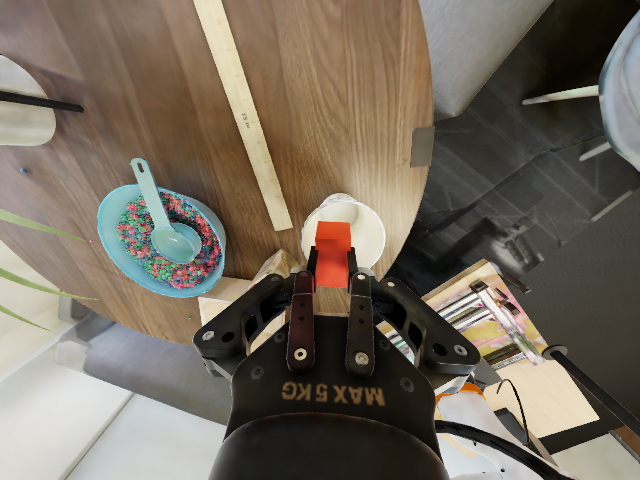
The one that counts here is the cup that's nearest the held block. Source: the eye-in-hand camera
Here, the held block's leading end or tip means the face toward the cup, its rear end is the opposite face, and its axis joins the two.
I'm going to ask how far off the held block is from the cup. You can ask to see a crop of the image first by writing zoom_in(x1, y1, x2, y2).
zoom_in(270, 130, 440, 300)
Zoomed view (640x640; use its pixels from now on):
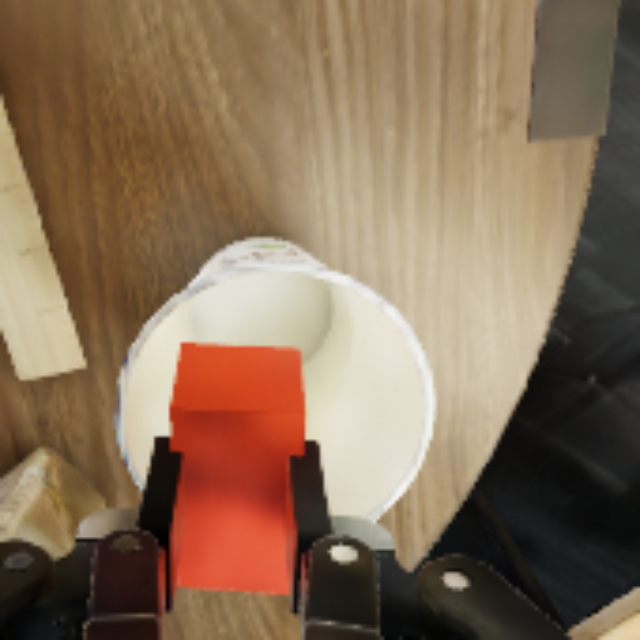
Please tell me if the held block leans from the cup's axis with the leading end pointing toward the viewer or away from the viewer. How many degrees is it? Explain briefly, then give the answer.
If it were straight, the held block would be seen about 26° from end-on
It's seen about 37° from end-on
Its rear end leans 37 - 26 = 11° away from the viewer, so its leading end points toward the viewer
Final answer: Toward, 11°
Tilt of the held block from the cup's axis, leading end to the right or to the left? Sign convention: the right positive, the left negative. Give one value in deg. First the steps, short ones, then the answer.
Leading end at (238, 436)
20 mm back along its center line: (236, 485)
If it were straight, that would be at (238, 472)
The difference has a component of 2.7 px to the left
At about 4.12 px/mm, that's 2.7 / 4.12 = 0.7 mm
Its rear end leans asin(0.7 / 20) = 2° that way, so its leading end points to the right
Final answer: 2
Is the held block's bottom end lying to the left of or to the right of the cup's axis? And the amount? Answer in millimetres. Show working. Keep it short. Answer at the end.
Leading end at (238, 436), cup at (272, 421)
Gap along the axis ≈ 9.1 mm
Pushed straight in, it lands at (238, 422)
Its miss has a component of 34.3 px to the left
Scale that way ≈ 3.63 px/mm
Offset = 34.3 / 3.63 = 9.4 mm
Final answer: Left, 9.4 mm
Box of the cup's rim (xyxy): [124, 273, 426, 547]
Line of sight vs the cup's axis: 24°
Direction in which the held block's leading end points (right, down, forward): [0.07, -0.57, 0.82]
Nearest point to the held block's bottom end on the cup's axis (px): (274, 435)
